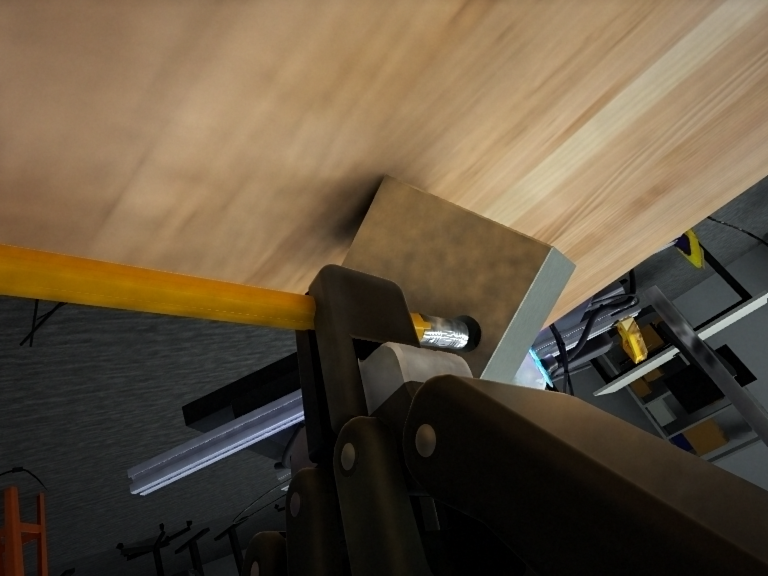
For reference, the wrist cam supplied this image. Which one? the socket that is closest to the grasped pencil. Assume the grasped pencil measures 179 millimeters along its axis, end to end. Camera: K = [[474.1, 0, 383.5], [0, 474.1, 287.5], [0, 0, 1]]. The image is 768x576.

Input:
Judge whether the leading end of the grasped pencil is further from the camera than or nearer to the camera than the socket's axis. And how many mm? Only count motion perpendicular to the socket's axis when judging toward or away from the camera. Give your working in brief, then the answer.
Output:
Leading end at (458,335), socket at (463,333)
Gap along the axis ≈ 3.5 mm
Pushed straight in, it lands at (464,336)
Its miss has a component of 1.8 px nearer to the camera
Scale that way ≈ 3.33 px/mm
Offset = 1.8 / 3.33 = 0.5 mm
So: Nearer, 0.5 mm
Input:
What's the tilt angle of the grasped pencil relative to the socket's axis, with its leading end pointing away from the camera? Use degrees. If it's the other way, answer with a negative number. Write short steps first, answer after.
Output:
If it were straight, the grasped pencil would be seen about 26° from end-on
It's seen about 45° from end-on
Its rear end leans 45 - 26 = 19° further from the camera, so its leading end points nearer to the camera
So: -19
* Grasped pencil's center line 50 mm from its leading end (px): (289,310)
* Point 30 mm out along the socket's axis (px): (405,322)
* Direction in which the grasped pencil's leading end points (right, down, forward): [0.80, 0.16, 0.58]
